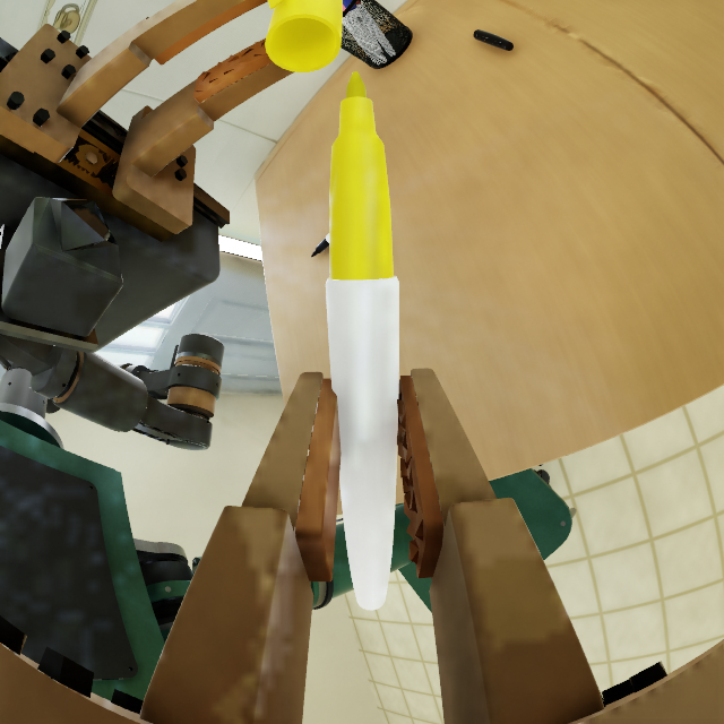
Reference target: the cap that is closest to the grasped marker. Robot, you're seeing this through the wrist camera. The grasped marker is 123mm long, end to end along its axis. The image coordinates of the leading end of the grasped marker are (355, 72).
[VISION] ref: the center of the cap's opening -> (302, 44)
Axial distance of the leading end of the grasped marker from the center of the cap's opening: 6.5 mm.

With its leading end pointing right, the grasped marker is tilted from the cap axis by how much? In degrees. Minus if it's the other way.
-3
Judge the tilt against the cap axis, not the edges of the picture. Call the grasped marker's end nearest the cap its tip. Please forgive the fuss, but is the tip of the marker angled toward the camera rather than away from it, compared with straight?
Yes
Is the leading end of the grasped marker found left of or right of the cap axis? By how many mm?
Right, 9.1 mm
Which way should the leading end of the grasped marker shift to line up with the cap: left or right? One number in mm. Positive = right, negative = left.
-9.1
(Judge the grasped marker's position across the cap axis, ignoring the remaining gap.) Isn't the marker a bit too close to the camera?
No
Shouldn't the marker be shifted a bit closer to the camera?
Yes
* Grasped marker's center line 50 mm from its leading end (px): (364, 358)
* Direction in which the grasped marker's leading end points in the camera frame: [-0.03, -0.94, -0.33]
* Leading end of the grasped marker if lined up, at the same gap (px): (300, 62)
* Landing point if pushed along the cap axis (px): (354, 54)
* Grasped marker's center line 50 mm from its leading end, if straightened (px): (368, 374)
